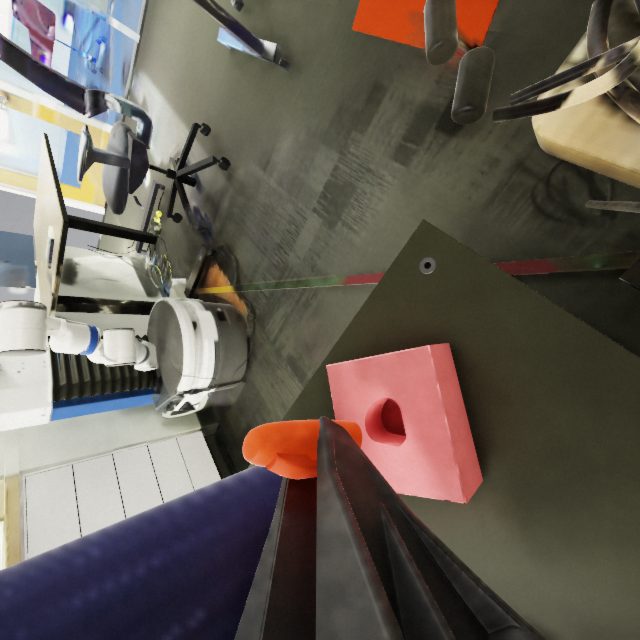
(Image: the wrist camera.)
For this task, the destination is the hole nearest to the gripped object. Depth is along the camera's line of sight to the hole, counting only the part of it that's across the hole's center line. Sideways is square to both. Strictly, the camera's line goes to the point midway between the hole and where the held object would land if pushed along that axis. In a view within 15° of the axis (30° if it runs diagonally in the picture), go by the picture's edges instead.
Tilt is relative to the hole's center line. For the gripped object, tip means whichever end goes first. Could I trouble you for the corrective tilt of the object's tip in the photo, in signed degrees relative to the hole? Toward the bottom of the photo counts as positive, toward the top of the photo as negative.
-15°
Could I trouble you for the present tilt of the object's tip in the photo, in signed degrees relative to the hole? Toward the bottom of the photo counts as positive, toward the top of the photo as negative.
+15°
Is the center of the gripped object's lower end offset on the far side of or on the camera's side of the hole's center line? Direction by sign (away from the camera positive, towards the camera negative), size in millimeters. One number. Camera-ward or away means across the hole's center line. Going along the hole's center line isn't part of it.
9
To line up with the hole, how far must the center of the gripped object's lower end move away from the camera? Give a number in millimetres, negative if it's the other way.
-9
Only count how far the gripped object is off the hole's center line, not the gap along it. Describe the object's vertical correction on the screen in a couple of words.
Move it up
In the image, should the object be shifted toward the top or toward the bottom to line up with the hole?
Toward the top
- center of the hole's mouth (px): (384, 421)
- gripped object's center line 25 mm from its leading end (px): (305, 446)
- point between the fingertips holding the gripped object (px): (318, 436)
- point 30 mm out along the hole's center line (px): (347, 438)
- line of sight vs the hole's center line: 34°
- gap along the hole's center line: 22 mm
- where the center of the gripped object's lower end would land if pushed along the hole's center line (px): (372, 432)
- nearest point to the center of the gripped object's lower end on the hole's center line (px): (358, 433)
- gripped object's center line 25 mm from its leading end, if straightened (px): (308, 464)
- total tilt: 15°
